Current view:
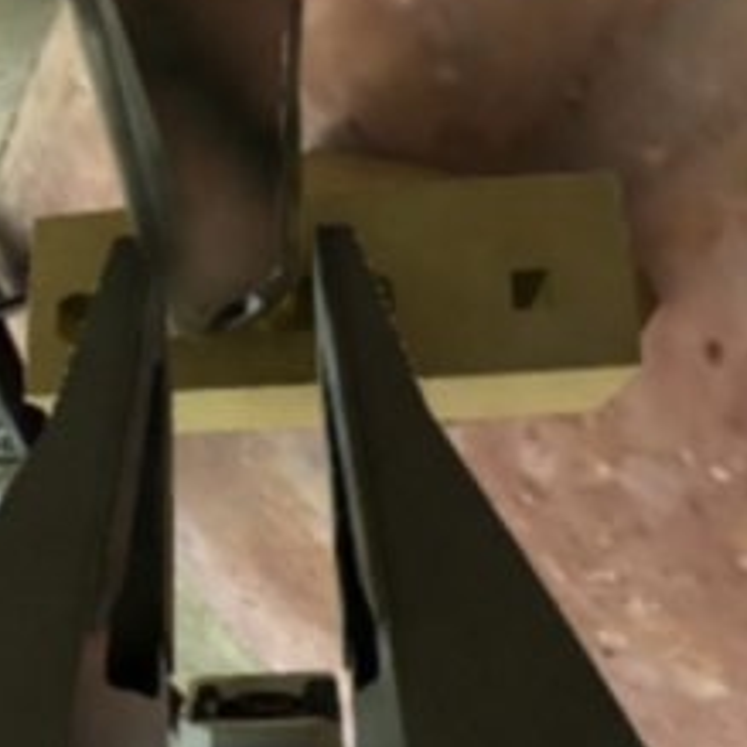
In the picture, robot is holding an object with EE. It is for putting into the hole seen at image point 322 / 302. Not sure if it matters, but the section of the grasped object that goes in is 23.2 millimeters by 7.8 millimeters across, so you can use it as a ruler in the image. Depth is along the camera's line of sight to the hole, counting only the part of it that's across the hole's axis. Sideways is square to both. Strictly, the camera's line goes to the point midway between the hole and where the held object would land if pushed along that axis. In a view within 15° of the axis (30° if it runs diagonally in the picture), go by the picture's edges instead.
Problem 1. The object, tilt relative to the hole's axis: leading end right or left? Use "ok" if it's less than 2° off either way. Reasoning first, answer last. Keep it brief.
Leading end at (236, 314)
50 mm back along its center line: (218, 196)
If it were straight, that would be at (164, 207)
The difference has a component of 53.5 px right
At about 7.85 px/mm, that's 53.5 / 7.85 = 6.8 mm
Its tail end leans asin(6.8 / 50) = 8° that way, so its leading end points left
Answer: left
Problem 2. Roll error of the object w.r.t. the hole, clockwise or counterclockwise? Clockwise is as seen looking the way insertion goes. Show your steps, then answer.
Across its leading end, its midline runs from (213, 325) to (259, 304)
Matched to the hole, that would run from (210, 315) to (262, 314)
So it's rolled about 25° counterclockwise
Answer: counterclockwise
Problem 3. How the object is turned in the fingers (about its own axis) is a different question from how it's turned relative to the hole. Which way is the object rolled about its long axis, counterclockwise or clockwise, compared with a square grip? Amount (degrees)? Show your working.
Across its leading end, its midline runs from (213, 325) to (259, 304)
Square in the fingers, that would run from (210, 316) to (262, 313)
So it's rolled about 23° counterclockwise
Answer: counterclockwise, 23°
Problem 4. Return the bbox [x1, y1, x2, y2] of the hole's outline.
[251, 272, 395, 332]
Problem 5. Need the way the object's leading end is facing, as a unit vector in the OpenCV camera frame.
[0.08, 0.28, 0.96]
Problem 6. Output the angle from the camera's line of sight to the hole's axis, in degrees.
17°
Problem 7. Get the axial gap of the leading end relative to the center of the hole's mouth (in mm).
1.1 mm
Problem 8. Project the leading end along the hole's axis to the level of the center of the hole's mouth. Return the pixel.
(237, 316)
